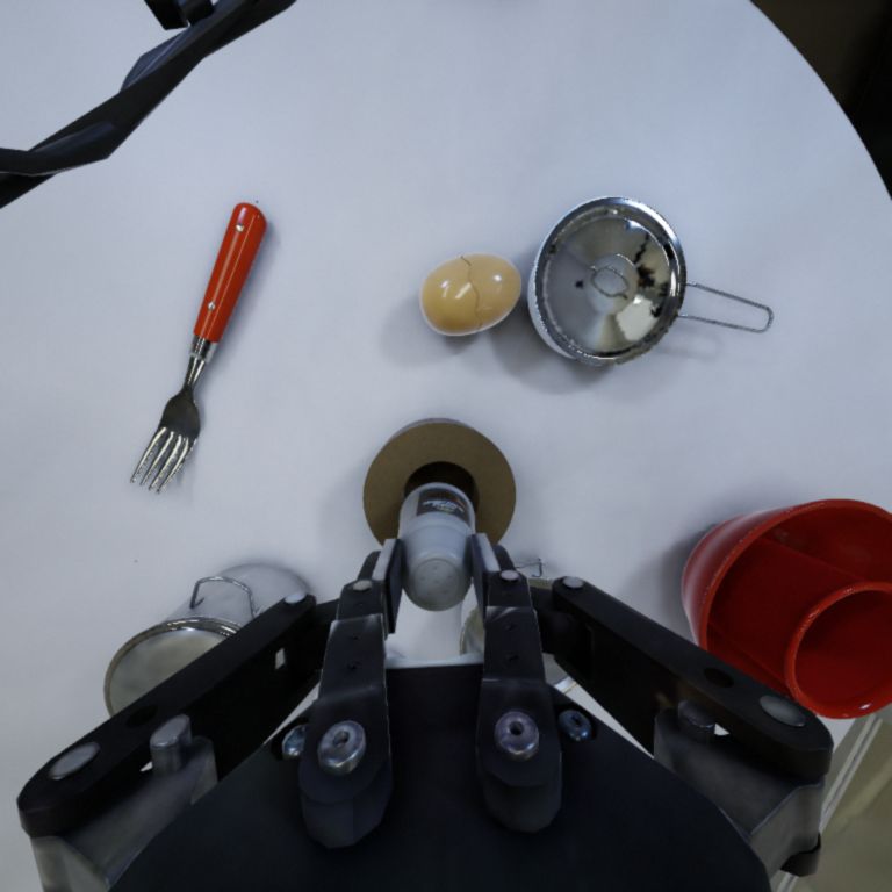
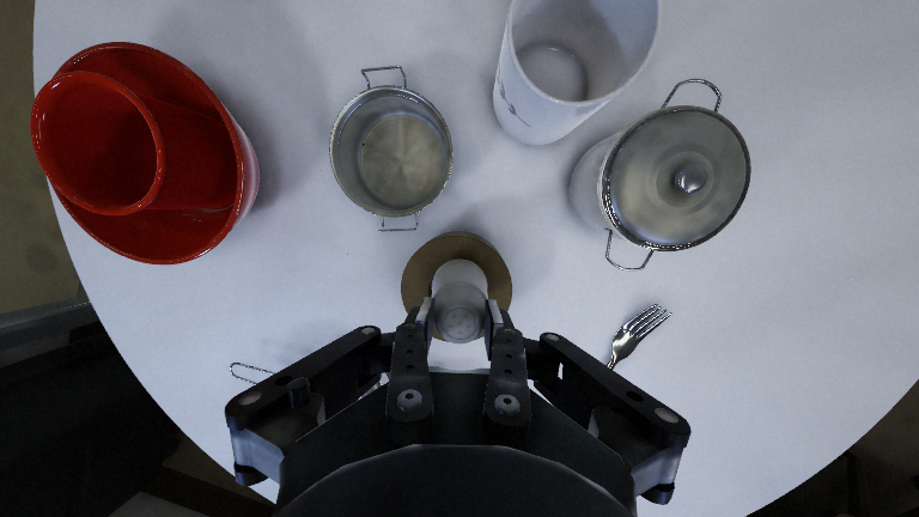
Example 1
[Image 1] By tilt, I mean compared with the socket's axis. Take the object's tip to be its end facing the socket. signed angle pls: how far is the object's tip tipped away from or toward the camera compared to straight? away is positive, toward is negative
+2°
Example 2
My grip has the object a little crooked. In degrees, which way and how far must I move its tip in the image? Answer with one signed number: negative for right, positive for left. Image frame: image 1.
3°
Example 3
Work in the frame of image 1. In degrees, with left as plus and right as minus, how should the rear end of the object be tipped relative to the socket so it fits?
-3°
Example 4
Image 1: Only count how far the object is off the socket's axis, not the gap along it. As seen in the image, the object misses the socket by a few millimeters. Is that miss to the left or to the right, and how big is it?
To the left, 3.9 mm
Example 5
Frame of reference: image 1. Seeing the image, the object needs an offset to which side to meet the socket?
The right
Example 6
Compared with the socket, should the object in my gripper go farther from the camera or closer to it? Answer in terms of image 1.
It should go closer to the camera.
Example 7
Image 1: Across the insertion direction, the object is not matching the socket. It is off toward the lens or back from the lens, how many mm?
Back from the lens, 8.2 mm.
